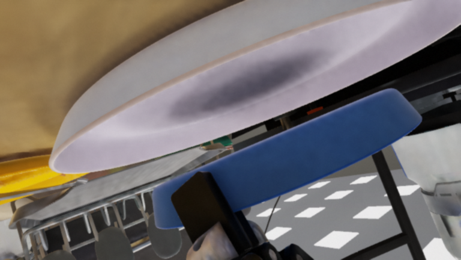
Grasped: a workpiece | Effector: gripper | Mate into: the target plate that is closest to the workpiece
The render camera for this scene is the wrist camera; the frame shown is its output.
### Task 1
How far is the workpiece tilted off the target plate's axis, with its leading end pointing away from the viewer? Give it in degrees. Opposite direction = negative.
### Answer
-1
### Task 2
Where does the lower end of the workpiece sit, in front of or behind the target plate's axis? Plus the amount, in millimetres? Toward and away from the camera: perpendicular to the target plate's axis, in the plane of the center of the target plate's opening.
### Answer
Can't tell exactly from this view: somewhere between 7 mm behind and 30 mm behind. A closer look or another angle would help.
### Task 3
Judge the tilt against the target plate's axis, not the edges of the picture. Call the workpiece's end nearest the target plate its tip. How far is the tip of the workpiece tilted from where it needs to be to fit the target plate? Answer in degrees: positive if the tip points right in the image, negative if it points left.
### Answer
-3°
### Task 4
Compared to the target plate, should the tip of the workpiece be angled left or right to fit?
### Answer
Right.
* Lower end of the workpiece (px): (266, 138)
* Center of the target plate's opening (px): (255, 108)
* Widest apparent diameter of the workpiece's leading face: 258 px
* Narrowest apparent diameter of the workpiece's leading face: 2 px
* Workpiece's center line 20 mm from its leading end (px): (277, 164)
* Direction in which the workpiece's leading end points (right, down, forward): [-0.39, -0.92, 0.07]
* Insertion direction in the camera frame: [-0.34, -0.94, 0.08]
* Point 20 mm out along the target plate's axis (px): (265, 136)
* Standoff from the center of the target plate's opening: 22 mm
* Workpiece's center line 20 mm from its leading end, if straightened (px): (276, 165)
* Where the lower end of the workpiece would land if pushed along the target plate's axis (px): (256, 111)
